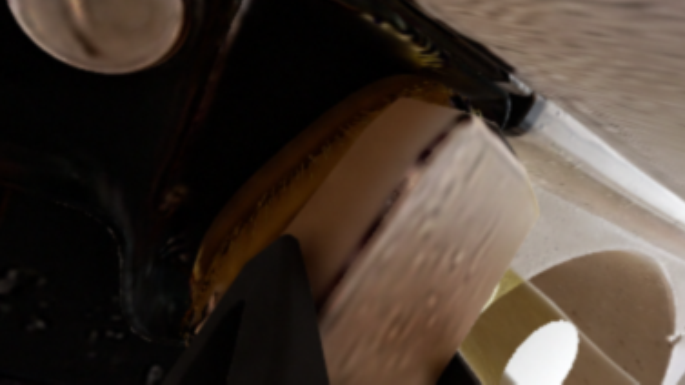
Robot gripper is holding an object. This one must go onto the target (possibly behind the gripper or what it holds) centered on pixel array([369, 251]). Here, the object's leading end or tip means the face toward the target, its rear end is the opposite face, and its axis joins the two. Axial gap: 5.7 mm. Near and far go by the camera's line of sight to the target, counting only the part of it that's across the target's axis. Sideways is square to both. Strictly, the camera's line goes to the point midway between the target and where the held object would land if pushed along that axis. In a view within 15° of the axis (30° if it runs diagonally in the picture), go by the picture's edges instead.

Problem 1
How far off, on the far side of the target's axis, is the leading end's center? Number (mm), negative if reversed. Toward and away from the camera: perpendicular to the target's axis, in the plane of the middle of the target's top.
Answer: -8.7

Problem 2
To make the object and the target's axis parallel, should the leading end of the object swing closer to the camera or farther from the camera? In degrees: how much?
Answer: Closer, 2°

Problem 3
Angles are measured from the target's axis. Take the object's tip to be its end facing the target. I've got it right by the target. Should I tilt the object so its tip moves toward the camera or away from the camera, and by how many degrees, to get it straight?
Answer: Tip toward the camera, 2°

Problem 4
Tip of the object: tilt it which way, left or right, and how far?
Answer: 4° to the right

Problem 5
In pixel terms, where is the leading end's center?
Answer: (365, 242)

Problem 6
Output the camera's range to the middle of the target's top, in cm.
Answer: 10.7 cm

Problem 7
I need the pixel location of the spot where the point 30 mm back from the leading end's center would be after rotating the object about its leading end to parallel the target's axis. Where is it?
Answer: (411, 326)

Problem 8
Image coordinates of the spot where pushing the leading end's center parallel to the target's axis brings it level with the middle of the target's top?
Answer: (359, 231)
